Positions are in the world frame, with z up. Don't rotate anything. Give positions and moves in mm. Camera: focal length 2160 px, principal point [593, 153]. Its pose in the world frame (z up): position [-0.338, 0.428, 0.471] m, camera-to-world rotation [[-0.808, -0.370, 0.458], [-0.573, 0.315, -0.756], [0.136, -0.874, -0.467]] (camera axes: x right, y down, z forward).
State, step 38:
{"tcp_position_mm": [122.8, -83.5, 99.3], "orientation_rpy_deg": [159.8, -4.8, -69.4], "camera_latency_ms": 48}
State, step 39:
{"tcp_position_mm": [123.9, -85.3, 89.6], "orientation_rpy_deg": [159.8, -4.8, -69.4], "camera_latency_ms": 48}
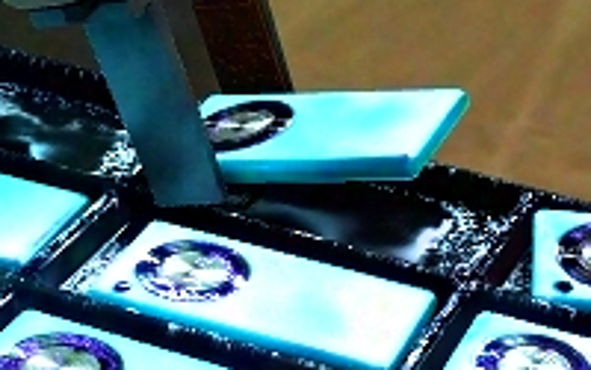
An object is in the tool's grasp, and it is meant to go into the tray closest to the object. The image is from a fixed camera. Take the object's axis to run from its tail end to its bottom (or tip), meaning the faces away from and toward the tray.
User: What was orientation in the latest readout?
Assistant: [159.8, -4.8, -69.4]

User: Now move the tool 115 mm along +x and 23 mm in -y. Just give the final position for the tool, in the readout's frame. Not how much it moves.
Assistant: [238.9, -108.3, 89.6]

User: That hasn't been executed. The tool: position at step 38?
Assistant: [122.8, -83.5, 99.3]
